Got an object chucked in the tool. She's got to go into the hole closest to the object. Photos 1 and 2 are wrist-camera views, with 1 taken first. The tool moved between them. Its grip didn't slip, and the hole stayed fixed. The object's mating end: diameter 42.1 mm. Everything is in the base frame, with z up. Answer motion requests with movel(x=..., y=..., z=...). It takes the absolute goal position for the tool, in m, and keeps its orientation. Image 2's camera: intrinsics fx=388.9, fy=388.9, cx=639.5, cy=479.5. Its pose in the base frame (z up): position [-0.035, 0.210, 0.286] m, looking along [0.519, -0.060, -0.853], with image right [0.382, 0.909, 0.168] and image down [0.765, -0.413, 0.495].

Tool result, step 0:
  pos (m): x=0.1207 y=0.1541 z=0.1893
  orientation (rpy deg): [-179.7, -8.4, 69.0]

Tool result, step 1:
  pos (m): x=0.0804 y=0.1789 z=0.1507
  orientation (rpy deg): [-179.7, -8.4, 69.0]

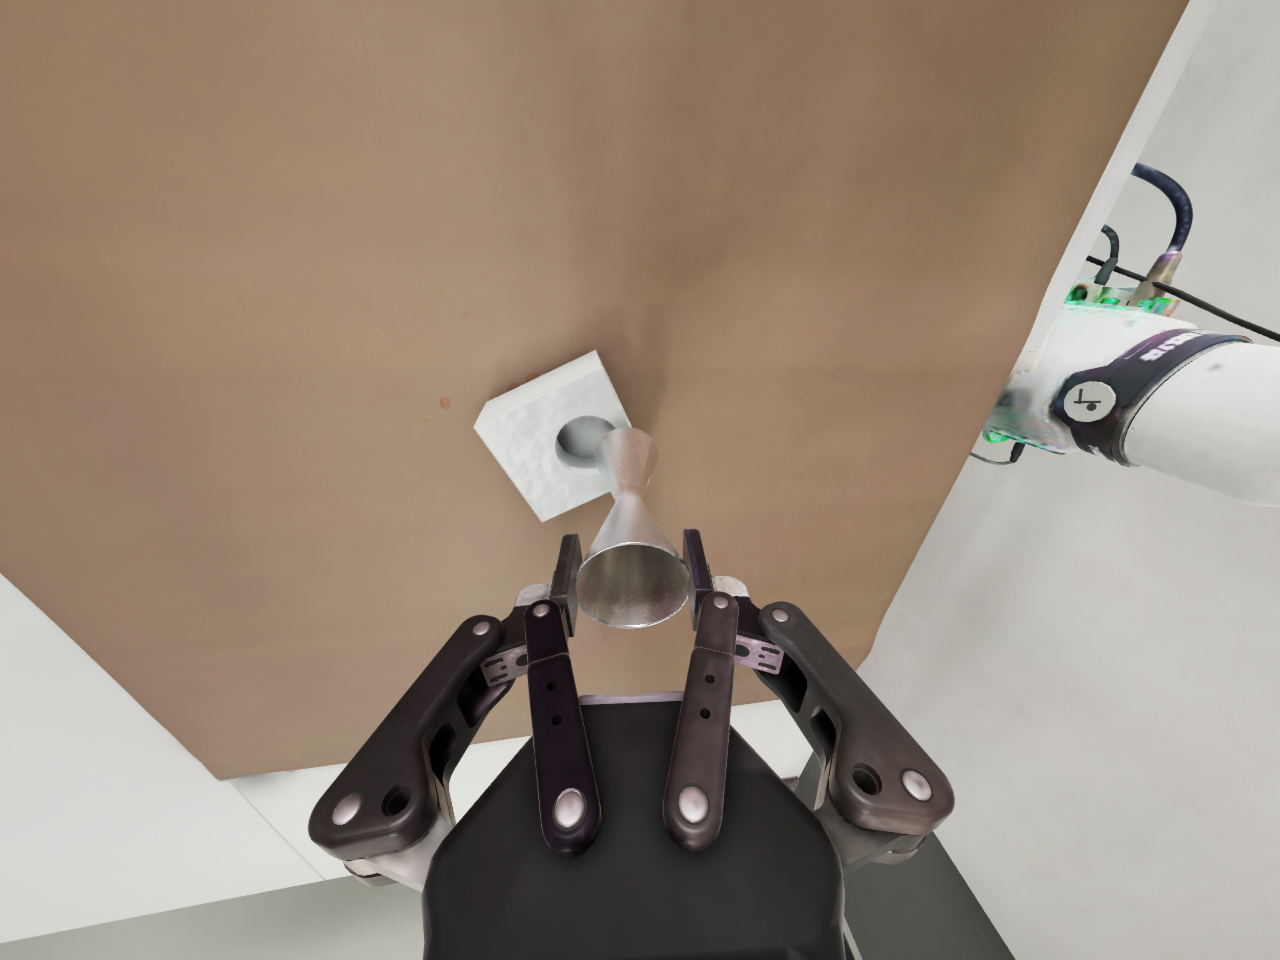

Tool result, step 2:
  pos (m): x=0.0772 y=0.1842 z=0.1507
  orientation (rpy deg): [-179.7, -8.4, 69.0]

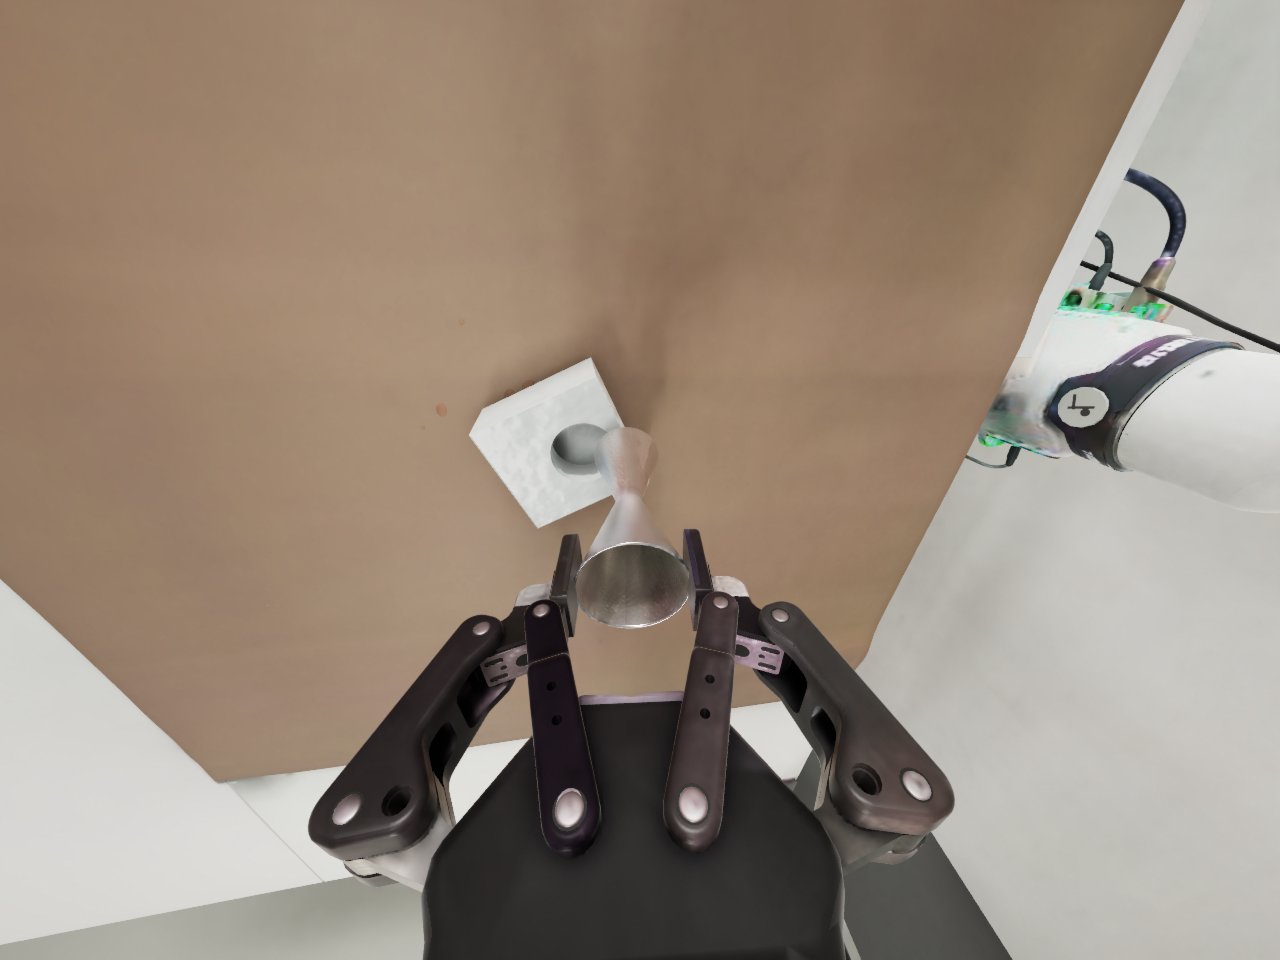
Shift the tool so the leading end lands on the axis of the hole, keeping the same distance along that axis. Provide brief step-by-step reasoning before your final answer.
Now at x=0.0772 y=0.1842 z=0.1507
Move by x=-0.0107 y=-0.0255 z=0.0000
x: 0.0772 - 0.0107 = 0.0665
y: 0.1842 - 0.0255 = 0.1587
z: 0.1507 + 0.0000 = 0.1507
So: movel(x=0.0665, y=0.1587, z=0.1507)
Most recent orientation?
[-179.7, -8.4, 69.0]
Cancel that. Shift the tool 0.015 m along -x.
movel(x=0.0622, y=0.1842, z=0.1507)
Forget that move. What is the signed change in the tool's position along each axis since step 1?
x=-0.0032 y=0.0053 z=0.0000
